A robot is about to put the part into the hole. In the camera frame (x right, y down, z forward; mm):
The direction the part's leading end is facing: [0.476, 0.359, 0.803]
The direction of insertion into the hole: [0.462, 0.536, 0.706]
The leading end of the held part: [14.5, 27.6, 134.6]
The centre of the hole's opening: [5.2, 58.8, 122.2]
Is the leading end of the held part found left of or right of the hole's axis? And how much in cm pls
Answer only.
1.24 cm right
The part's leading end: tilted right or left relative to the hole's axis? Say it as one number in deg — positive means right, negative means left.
2
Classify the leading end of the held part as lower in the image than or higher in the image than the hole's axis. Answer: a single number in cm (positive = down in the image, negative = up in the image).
-3.24
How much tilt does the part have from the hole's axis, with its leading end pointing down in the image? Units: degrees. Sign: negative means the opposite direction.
-12
